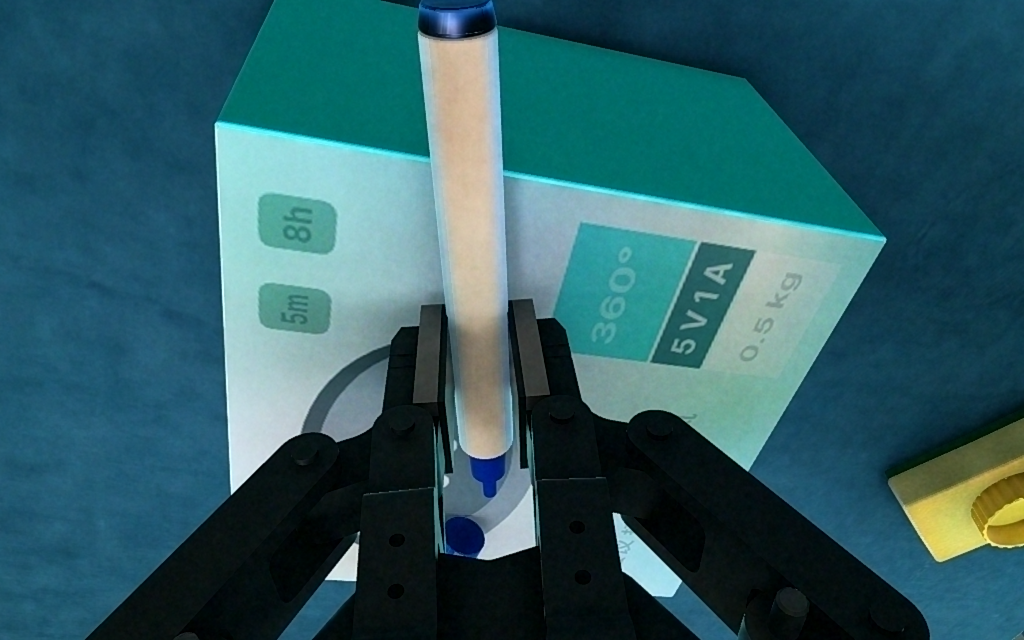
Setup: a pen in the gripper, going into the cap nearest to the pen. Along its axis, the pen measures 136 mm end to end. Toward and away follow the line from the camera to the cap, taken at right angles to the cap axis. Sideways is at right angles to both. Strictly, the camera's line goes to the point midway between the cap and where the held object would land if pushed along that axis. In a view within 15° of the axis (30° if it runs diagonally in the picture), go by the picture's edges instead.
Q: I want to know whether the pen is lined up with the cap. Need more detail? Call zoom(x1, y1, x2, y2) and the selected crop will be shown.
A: zoom(400, 410, 580, 590)
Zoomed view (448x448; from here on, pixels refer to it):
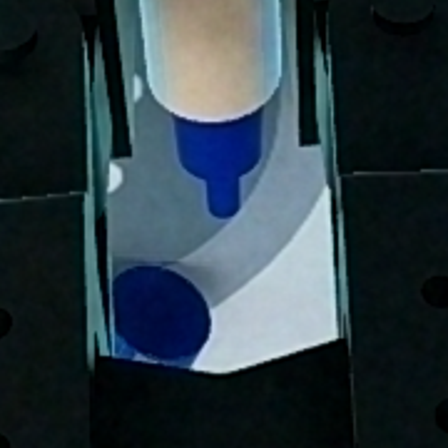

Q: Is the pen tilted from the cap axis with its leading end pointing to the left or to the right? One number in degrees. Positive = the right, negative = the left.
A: 20

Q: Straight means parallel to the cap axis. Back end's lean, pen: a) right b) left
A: b

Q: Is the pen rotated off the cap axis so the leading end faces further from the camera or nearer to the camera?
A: Further

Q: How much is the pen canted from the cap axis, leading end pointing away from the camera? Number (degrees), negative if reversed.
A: 9

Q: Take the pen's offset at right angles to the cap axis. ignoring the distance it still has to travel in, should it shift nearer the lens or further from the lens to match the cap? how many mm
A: further from the lens, 2 mm

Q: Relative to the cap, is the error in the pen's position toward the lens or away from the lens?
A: Toward the lens
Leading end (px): (224, 205)
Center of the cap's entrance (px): (158, 312)
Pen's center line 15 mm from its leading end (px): (217, 117)
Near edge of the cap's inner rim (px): (138, 349)
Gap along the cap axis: 2.4 cm
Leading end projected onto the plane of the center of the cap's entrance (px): (159, 325)
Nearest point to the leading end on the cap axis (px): (223, 191)
